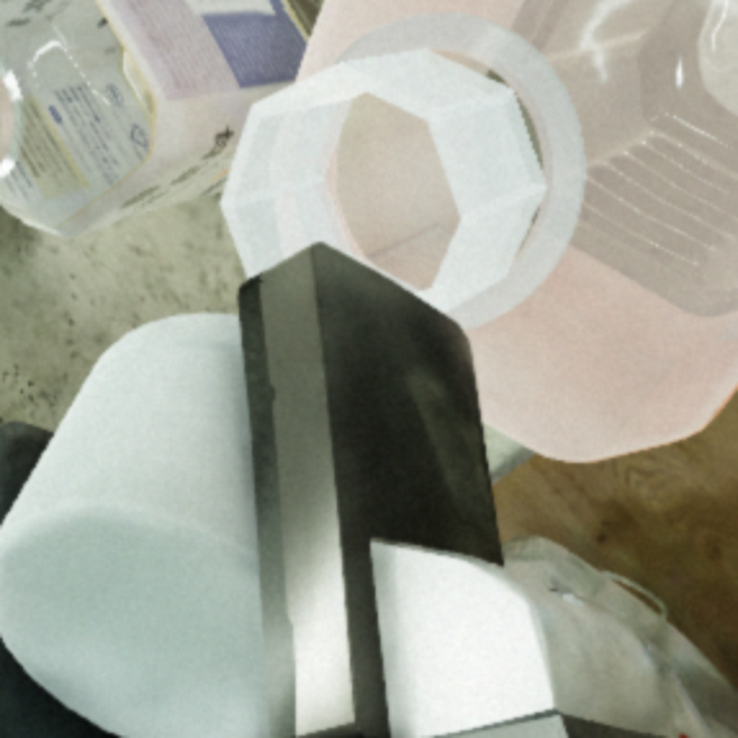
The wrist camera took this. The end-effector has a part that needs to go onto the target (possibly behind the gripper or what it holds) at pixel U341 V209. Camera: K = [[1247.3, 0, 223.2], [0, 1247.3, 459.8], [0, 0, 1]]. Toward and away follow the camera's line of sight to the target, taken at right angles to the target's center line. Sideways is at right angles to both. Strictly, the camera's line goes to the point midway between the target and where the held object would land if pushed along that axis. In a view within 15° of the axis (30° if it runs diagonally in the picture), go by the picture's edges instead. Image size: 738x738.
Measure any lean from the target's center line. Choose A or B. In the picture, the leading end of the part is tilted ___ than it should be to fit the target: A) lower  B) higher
B

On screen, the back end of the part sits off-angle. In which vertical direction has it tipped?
Down

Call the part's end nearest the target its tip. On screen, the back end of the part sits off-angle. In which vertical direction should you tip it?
Up

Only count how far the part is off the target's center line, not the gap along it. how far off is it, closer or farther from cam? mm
farther, 12.5 mm

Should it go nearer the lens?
Yes

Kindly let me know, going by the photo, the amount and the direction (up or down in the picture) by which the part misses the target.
Down, 15.9 mm

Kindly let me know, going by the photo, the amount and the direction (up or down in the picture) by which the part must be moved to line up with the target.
Up, 15.9 mm

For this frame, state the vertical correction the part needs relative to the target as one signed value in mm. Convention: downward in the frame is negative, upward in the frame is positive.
+15.9 mm
